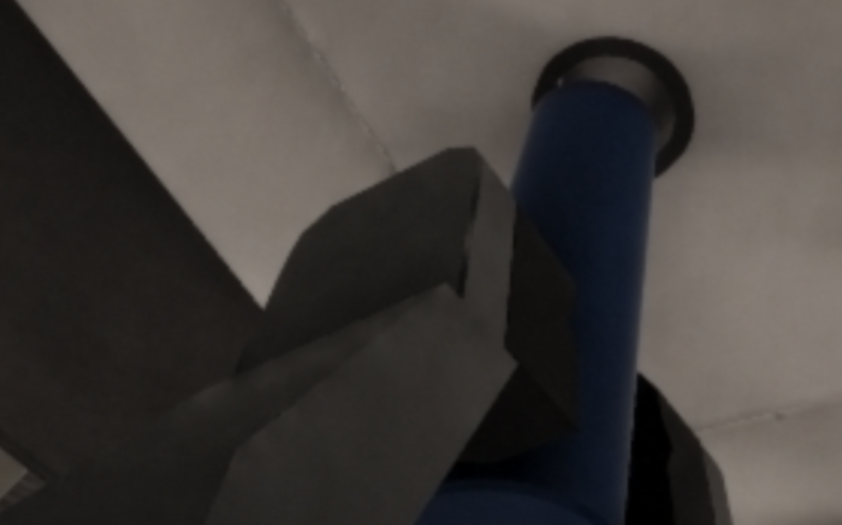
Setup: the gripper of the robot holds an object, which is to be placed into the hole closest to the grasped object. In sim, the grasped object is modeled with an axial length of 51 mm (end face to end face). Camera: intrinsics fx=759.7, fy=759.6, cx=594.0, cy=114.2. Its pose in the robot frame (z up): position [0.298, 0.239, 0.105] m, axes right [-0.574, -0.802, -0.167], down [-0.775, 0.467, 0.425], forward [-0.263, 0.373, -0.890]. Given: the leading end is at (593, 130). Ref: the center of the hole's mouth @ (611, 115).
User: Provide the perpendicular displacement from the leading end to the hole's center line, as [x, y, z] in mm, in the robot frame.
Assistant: [-1.1, -1.1, 0.0]

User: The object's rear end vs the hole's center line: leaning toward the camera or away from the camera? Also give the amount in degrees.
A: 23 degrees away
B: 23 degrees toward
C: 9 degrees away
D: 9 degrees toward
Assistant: C

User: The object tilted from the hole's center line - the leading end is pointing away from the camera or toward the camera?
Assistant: toward

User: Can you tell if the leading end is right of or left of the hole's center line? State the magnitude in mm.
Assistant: 1.5 mm left

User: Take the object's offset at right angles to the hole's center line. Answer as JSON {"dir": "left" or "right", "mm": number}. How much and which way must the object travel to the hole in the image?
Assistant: {"dir": "right", "mm": 1.5}

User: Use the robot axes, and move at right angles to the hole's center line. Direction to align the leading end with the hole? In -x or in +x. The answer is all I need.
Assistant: -x

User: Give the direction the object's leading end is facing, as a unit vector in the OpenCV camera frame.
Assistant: [0.12, -0.58, 0.81]

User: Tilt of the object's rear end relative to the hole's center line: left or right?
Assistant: right

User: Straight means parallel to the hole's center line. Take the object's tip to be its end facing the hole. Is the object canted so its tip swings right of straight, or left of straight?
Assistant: Left

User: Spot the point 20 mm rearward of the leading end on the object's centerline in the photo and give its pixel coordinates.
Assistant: (571, 244)

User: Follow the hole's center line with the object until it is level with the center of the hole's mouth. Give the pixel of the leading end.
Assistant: (600, 112)

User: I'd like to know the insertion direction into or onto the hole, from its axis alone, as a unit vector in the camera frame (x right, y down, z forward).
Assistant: [0.17, -0.43, 0.89]

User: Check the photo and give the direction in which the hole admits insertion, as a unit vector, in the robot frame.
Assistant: [0.00, 0.00, -1.00]

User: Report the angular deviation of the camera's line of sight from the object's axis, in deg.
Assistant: 37

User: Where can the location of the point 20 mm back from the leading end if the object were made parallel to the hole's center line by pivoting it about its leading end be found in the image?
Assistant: (561, 216)

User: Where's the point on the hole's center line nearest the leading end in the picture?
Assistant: (605, 133)

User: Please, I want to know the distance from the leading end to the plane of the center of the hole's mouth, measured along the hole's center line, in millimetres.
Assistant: 5.4

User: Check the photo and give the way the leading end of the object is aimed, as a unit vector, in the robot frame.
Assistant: [0.17, -0.06, -0.98]

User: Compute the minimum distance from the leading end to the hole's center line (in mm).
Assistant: 1.5

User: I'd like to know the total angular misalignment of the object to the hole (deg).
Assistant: 10
